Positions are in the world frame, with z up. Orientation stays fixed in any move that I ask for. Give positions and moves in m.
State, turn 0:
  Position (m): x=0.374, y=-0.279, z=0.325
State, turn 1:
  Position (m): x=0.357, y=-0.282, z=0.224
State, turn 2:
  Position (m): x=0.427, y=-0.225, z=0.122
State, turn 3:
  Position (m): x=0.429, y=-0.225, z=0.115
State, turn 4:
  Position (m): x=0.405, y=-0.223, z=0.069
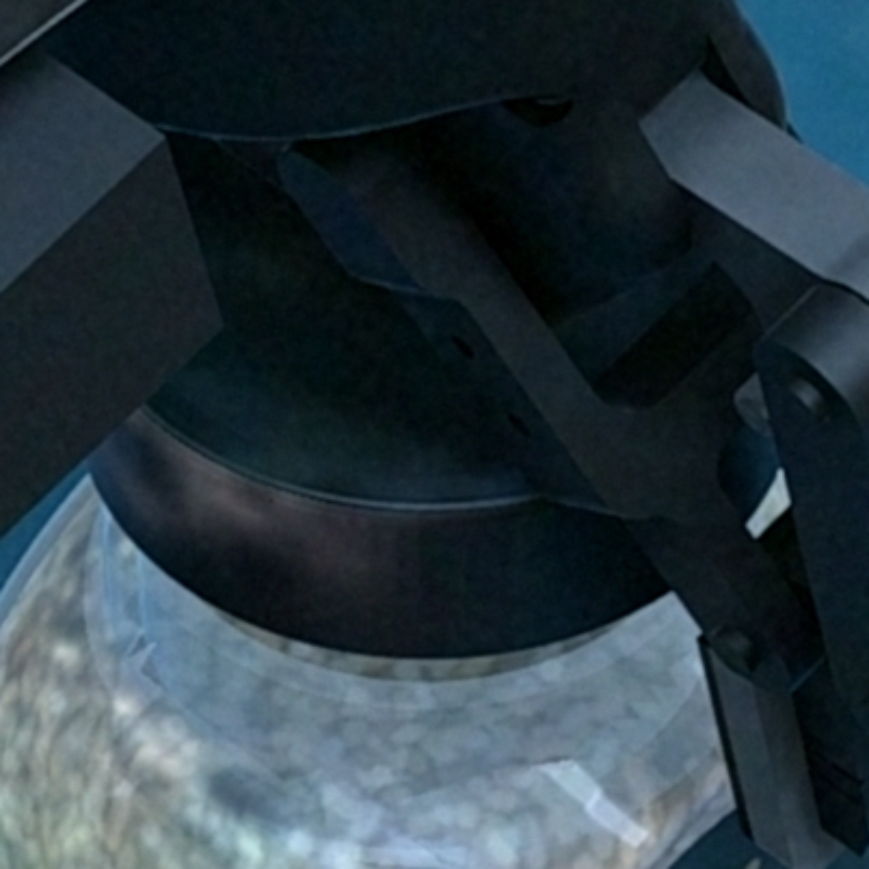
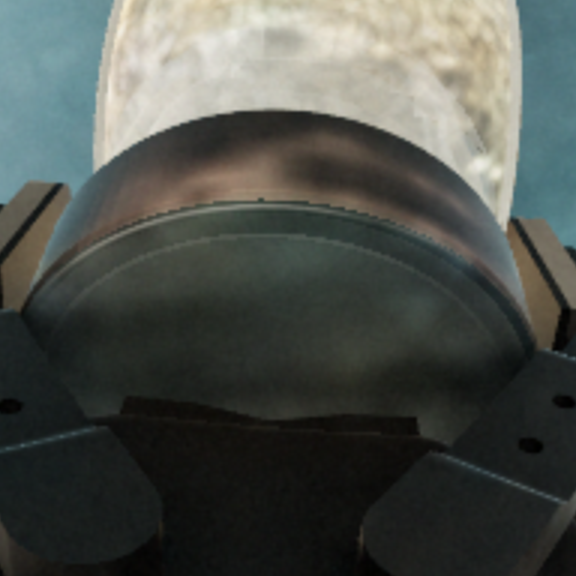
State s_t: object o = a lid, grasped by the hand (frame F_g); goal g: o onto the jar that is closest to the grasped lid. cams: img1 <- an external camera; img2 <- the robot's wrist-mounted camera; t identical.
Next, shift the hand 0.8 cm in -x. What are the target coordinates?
x=0.397, y=-0.223, z=0.069
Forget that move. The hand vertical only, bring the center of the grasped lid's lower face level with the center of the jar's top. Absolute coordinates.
x=0.405, y=-0.223, z=0.063
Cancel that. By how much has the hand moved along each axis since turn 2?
x=-0.022, y=0.002, z=-0.053
